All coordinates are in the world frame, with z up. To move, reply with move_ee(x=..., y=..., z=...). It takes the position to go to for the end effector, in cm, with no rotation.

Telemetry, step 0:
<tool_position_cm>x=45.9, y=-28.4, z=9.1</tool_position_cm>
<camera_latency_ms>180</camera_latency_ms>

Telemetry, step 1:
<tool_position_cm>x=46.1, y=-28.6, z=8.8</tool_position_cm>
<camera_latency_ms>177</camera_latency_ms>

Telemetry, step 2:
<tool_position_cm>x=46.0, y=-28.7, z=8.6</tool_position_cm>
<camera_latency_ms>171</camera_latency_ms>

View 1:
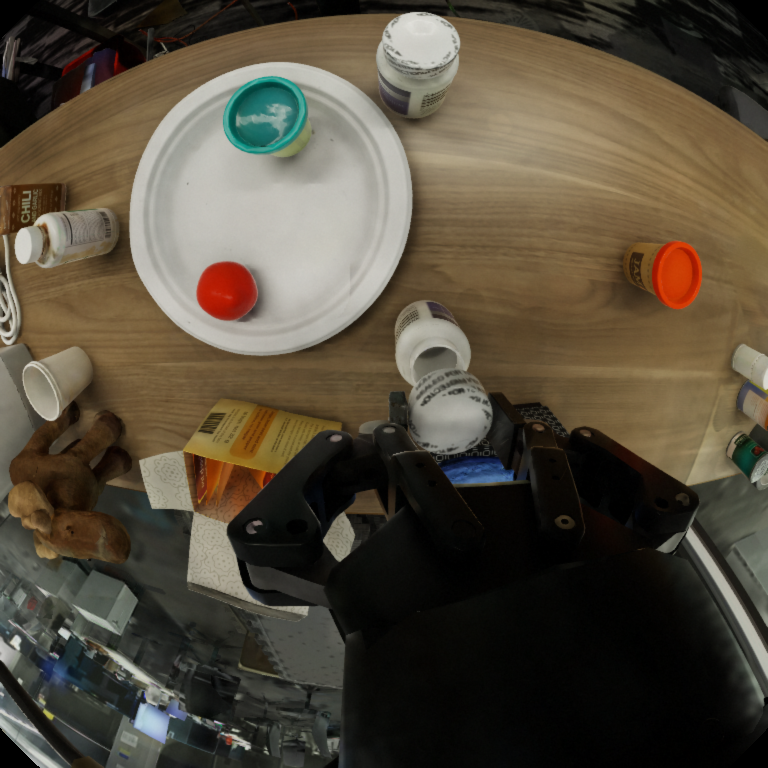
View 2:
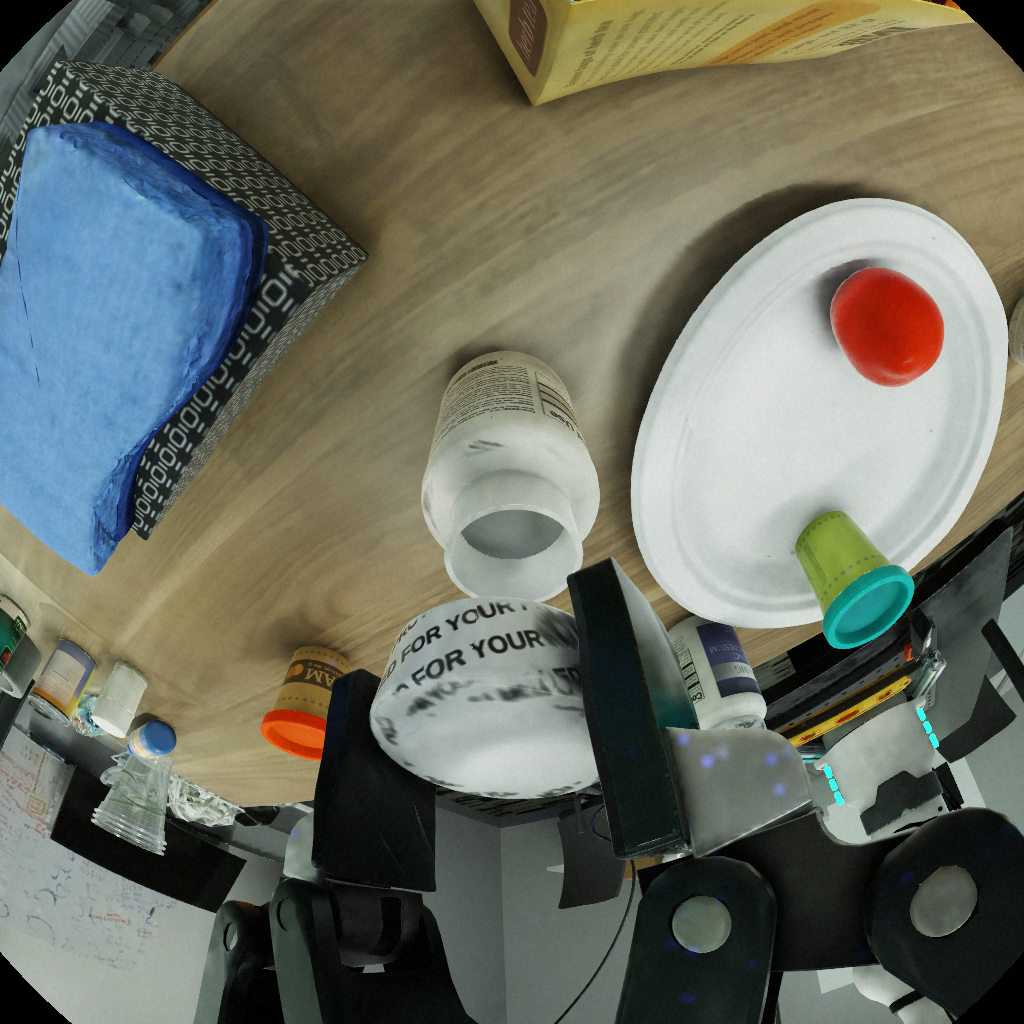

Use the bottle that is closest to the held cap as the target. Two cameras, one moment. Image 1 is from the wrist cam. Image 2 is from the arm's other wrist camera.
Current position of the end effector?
x=46.0, y=-28.7, z=8.6

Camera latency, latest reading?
171 ms
